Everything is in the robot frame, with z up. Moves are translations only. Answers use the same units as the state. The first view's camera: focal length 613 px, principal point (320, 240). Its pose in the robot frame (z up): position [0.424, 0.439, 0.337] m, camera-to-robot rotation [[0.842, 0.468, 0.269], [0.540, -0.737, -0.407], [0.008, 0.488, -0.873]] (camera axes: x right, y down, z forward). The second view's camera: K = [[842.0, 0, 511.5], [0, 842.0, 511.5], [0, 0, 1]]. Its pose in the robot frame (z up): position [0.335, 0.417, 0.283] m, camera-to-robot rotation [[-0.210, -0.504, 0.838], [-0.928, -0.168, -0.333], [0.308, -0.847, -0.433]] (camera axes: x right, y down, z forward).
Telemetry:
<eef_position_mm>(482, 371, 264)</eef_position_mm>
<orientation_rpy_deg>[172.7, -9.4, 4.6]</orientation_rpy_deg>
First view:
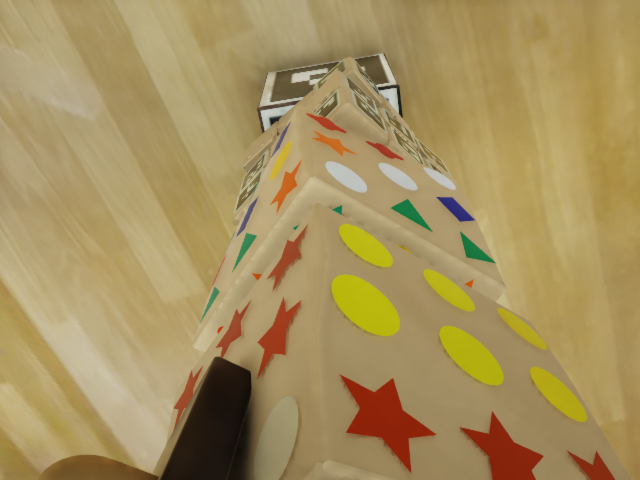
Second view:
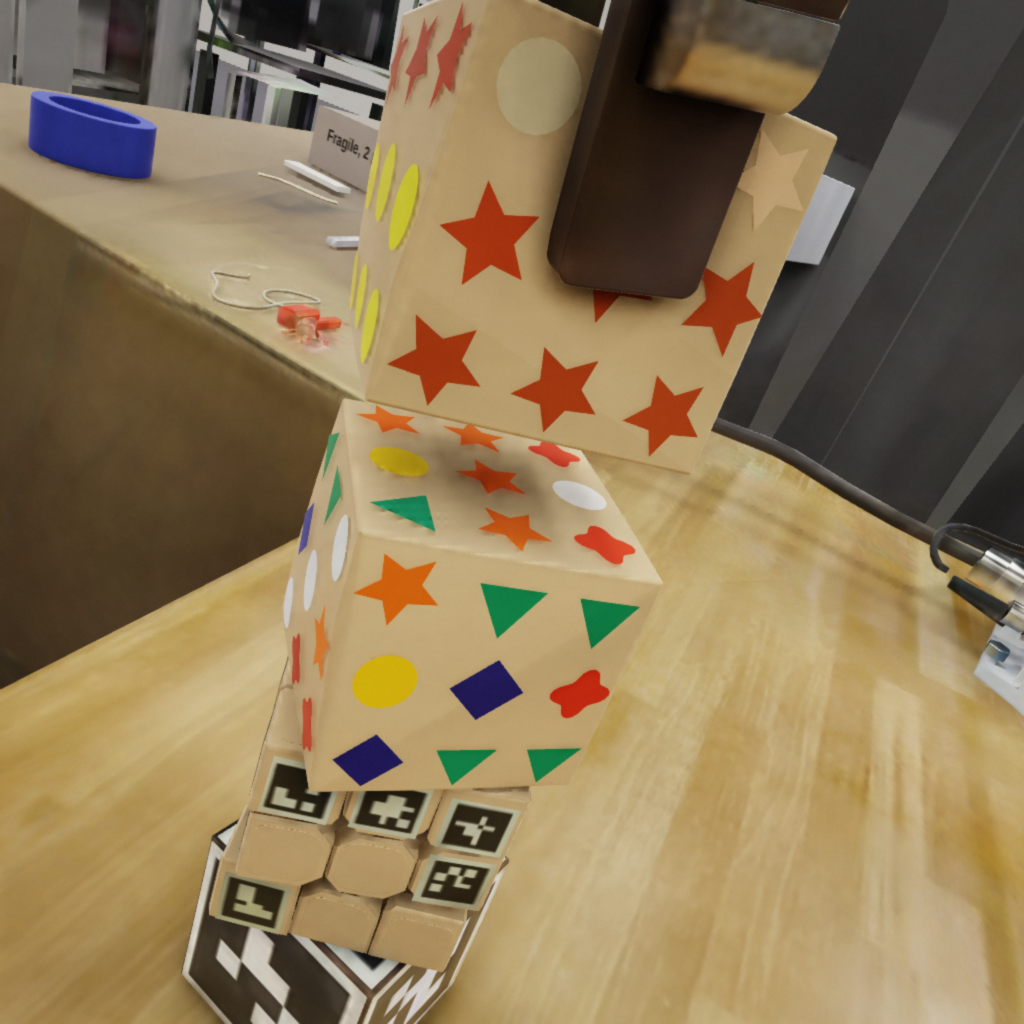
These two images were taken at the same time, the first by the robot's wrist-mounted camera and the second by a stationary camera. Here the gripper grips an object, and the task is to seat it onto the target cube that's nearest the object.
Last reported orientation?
[172.7, -9.4, 4.6]
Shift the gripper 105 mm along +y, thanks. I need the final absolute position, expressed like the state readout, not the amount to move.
(482, 476, 264)
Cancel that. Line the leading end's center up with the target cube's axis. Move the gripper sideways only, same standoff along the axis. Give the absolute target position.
(485, 366, 264)
